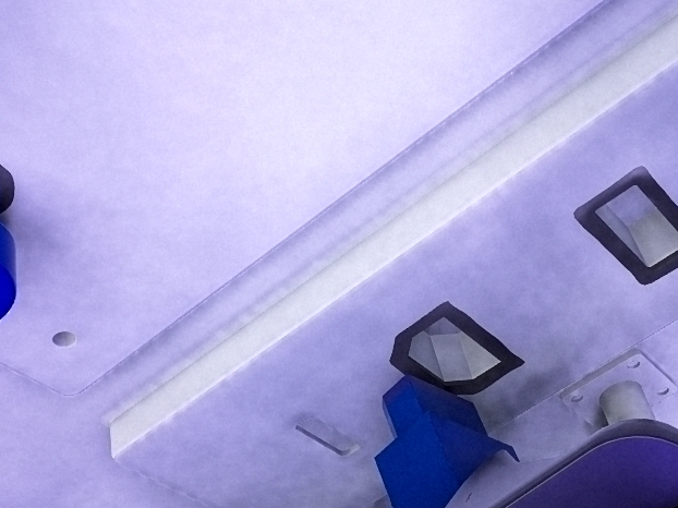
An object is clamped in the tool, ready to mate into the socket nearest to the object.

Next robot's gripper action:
Tilt the object's rear end 5° left, pivoting on its leading end. Shift the object 6.6 mm right and 1.9 mm toward the camera. Then guide it straight in.

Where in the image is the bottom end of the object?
(424, 403)

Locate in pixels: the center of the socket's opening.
(452, 357)

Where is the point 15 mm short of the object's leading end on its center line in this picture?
(454, 474)

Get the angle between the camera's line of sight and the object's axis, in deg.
53°

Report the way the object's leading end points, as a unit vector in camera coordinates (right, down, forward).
[-0.26, -0.71, 0.66]

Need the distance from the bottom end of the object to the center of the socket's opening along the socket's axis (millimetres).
6.1 mm

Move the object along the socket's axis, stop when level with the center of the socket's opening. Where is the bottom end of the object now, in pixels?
(416, 375)

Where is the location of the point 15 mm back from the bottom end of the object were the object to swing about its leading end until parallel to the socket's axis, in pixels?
(446, 478)
